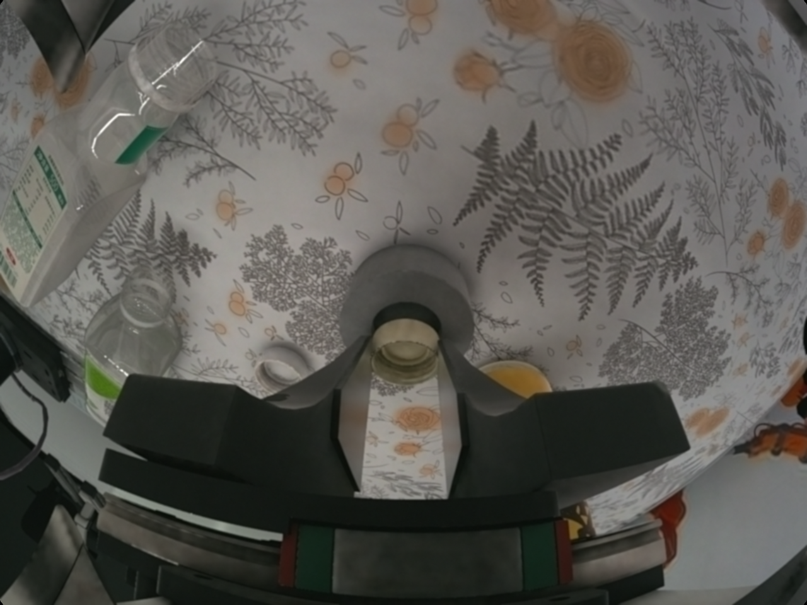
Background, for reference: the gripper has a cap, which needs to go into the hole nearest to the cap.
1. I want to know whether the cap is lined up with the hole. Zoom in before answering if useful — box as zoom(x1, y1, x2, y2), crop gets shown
zoom(350, 290, 470, 410)
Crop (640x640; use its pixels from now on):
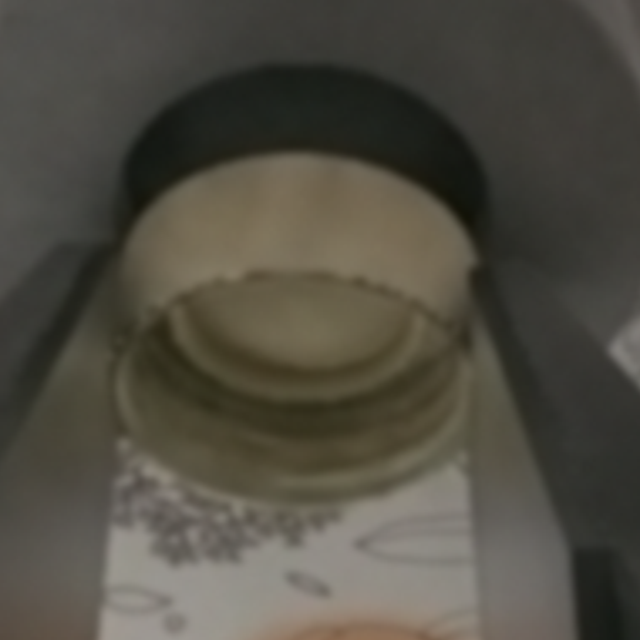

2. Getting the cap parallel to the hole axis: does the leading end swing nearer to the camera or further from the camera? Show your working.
If it were straight, the cap would be seen about 39° from end-on
It's seen about 47° from end-on
Its back end leans 47 - 39 = 8° further from the camera, so its leading end points nearer to the camera
=> Further

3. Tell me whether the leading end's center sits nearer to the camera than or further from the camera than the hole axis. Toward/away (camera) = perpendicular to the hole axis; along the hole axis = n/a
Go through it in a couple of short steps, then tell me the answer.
Leading end at [299, 281], hole at [302, 223]
Gap along the axis ≈ 4.2 mm
Pushed straight in, it lands at [301, 251]
Its miss has a component of 27.7 px further from the camera
Scale that way ≈ 9.2 px/mm
Offset = 27.7 / 9.2 = 3.0 mm
=> Further
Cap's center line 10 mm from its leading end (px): [296, 370]
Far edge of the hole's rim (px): [294, 366]
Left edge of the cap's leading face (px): [121, 273]
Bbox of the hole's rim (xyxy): [112, 62, 491, 366]
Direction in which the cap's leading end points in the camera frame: [0.03, -0.64, 0.76]
